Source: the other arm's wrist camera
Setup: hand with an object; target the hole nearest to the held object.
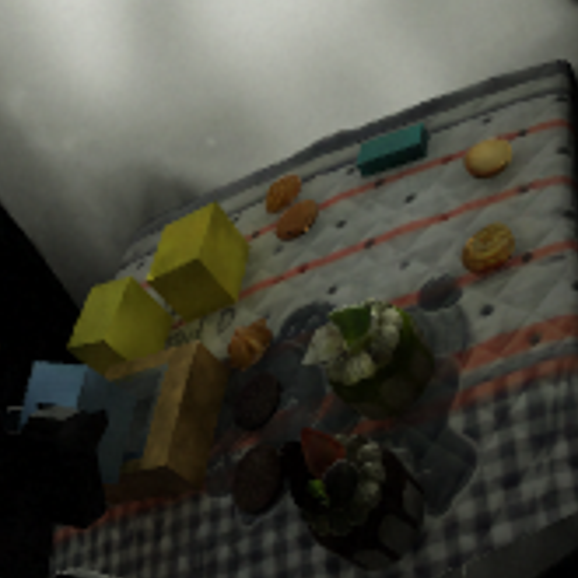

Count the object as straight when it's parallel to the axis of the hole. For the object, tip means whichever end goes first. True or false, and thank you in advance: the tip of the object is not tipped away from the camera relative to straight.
False
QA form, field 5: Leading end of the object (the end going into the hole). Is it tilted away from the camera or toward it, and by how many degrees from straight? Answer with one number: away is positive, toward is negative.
14°
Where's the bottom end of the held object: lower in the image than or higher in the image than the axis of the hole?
Lower
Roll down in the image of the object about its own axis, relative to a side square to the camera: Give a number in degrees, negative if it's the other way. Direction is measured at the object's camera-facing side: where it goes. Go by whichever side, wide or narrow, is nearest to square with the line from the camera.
-14
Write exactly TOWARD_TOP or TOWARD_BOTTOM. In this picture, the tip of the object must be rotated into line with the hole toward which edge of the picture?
TOWARD_BOTTOM
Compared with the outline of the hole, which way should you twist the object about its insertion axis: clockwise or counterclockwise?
Twist it counterclockwise.
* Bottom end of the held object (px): (99, 438)
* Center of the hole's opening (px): (125, 416)
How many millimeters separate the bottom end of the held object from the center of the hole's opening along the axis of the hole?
Can't tell exactly at this size: roughly 1 to 66 mm. A closer look would settle it.
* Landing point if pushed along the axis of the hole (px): (112, 447)
